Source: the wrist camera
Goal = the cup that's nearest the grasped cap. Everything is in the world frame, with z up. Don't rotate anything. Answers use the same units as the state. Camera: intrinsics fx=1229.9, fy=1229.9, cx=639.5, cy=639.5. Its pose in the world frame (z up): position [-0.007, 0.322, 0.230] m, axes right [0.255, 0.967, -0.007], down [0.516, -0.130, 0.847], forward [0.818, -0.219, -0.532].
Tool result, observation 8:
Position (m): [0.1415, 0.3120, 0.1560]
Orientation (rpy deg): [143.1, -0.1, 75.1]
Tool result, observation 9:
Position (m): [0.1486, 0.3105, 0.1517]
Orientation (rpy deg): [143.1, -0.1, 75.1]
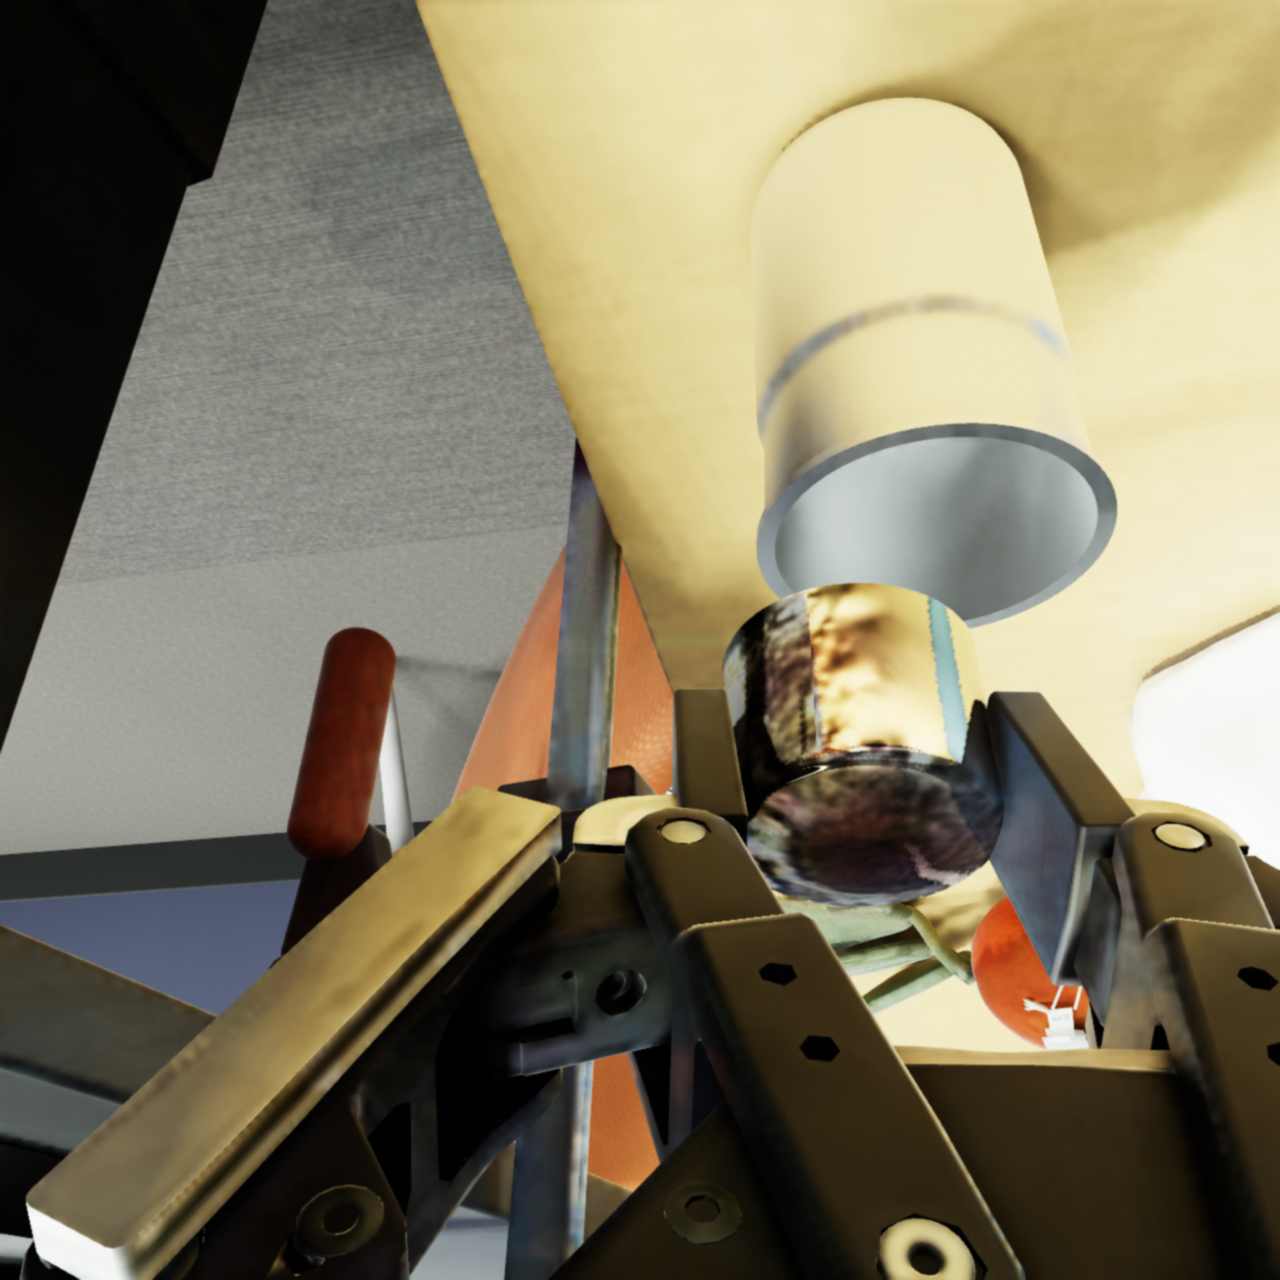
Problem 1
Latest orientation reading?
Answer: [143.1, -0.1, 75.1]

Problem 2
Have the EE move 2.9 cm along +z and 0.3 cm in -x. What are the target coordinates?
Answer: [0.1456, 0.3105, 0.1807]

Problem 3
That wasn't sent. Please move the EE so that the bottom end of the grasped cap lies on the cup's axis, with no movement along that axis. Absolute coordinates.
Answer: [0.1581, 0.3255, 0.1517]
